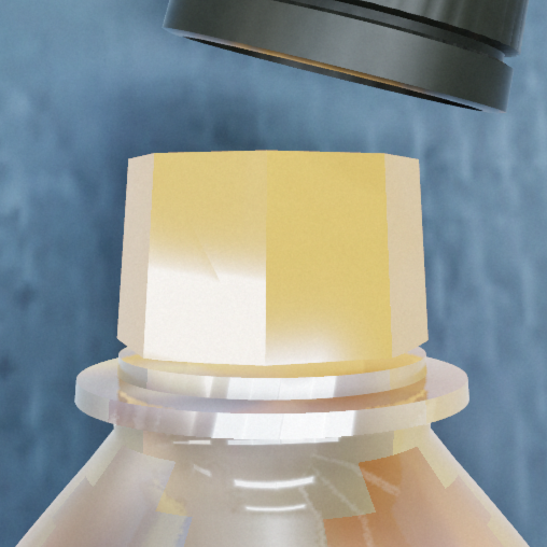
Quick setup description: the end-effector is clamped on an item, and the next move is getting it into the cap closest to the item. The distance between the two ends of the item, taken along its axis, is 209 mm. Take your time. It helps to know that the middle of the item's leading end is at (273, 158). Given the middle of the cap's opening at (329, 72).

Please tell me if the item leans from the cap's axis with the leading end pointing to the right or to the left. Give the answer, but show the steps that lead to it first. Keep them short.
Leading end at (273, 158)
20 mm back along its center line: (273, 438)
If it were straight, that would be at (212, 420)
The difference has a component of 63.0 px to the right
At about 13.13 px/mm, that's 63.0 / 13.13 = 4.8 mm
Its tail end leans asin(4.8 / 20) = 14° that way, so its leading end points to the left
Answer: left
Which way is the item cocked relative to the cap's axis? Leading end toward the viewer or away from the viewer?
away
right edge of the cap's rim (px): (482, 110)
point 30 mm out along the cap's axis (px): (241, 472)
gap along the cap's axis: 7.8 mm
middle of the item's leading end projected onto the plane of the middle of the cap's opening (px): (294, 64)
